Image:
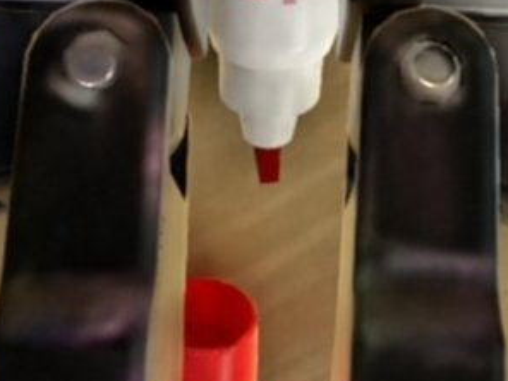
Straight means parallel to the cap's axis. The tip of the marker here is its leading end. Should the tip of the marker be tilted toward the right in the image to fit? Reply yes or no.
no
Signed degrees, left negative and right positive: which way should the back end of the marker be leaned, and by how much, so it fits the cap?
+4°
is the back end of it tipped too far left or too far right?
left
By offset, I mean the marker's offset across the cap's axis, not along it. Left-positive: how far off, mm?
-6.8 mm
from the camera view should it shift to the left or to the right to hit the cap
to the left
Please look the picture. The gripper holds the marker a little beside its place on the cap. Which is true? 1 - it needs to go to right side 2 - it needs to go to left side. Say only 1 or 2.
2
